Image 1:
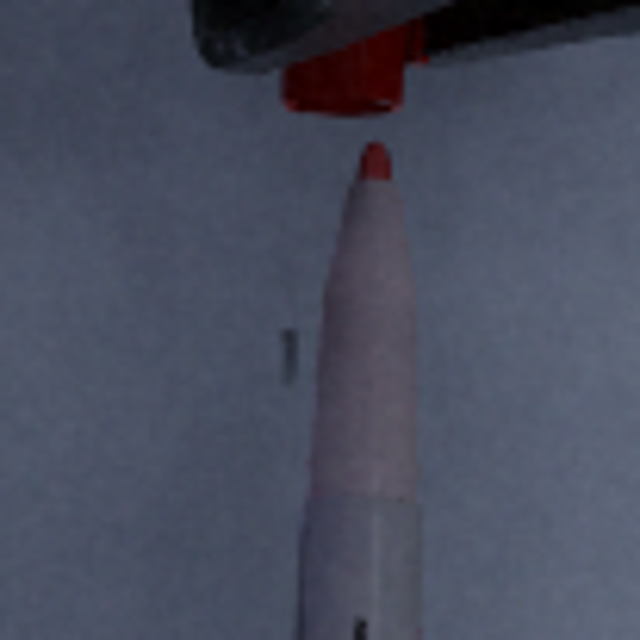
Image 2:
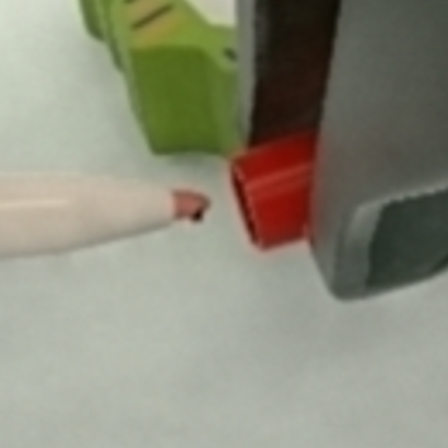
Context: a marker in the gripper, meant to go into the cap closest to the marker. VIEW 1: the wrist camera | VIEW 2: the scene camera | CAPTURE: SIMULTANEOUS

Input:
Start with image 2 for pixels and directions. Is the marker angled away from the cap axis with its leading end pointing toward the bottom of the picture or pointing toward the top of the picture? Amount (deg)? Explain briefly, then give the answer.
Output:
Leading end at (210, 204)
10 mm back along its center line: (112, 211)
If it were straight, that would be at (114, 233)
The difference has a component of 21.8 px toward the top of the picture
At about 10.2 px/mm, that's 21.8 / 10.2 = 2.1 mm
Its tail end leans asin(2.1 / 10) = 12° that way, so its leading end points toward the bottom of the picture
So: 12° down
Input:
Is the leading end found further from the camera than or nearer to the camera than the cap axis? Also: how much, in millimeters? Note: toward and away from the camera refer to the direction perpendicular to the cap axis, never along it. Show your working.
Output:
Image 2: leading end at (210, 204), cap at (243, 205)
Image 1: leading end at (376, 143), cap at (341, 107)
Let g be the gap along the axis, d the offset away from image 2's camera, and s the offset downward in image 2
s ≈ -1.1 mm
In image 2 it looks 3.1 mm out along the axis: 0.99 g + 0.14 d = 3.1
In image 1 it looks 3.0 mm across the axis (right is positive): -0.79 d + 0.61 s = 3.0
Solving: g = 3.8 mm, d = -4.6 mm
So: 4.6 mm nearer
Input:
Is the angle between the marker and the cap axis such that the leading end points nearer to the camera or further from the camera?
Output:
Further
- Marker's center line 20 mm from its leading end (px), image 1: (368, 359)
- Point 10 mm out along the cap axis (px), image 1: (338, 216)
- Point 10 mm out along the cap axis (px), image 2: (151, 234)
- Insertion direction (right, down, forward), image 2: [0.95, -0.29, 0.11]
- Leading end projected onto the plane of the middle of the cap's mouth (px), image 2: (247, 193)
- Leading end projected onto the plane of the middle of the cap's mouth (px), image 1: (377, 100)
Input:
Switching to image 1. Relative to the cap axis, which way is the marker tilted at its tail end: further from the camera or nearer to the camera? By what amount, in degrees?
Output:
15° nearer
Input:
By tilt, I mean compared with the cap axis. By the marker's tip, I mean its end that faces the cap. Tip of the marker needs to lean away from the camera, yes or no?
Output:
No
